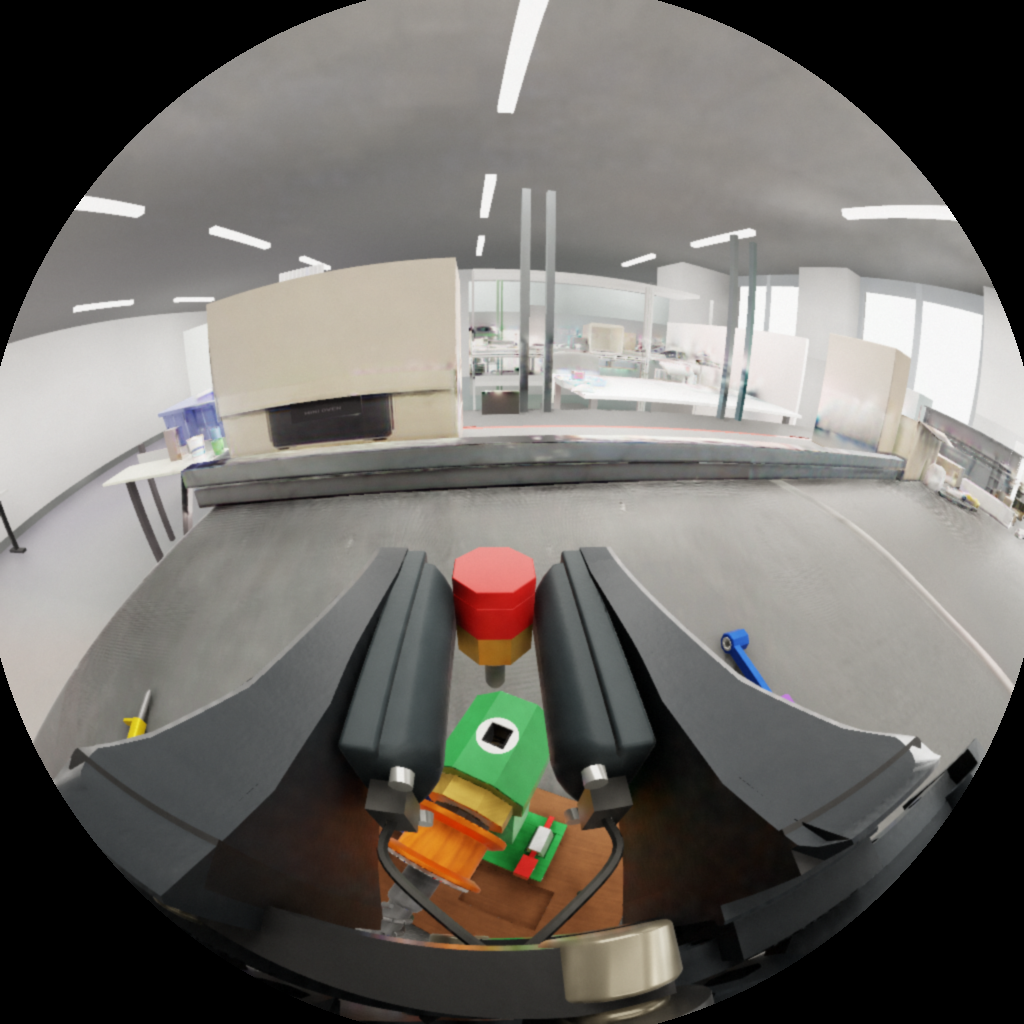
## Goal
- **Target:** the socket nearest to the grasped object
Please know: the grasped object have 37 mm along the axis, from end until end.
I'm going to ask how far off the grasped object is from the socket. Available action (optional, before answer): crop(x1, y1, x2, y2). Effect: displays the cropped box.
crop(360, 600, 550, 790)
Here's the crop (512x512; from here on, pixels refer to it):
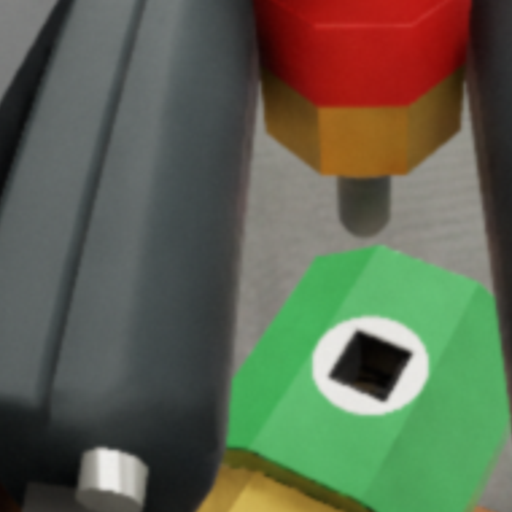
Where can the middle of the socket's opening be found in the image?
(370, 364)
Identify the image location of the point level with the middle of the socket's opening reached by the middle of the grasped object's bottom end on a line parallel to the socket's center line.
(369, 343)
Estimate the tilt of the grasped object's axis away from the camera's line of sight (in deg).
37°
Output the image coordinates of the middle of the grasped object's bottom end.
(364, 225)
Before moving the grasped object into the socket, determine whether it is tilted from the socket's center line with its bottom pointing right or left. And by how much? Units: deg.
Left, 1°
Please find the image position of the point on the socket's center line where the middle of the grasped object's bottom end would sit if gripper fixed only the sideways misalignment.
(365, 250)
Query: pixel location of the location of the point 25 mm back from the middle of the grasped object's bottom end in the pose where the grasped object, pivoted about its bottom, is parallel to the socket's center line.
(357, 45)
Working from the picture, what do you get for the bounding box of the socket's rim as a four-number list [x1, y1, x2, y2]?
[330, 331, 410, 398]
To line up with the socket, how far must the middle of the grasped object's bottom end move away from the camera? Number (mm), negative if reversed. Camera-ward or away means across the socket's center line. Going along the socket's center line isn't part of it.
-2.9
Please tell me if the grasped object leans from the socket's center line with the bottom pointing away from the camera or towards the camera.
Towards
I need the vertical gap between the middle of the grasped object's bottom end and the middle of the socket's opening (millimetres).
24.6 mm
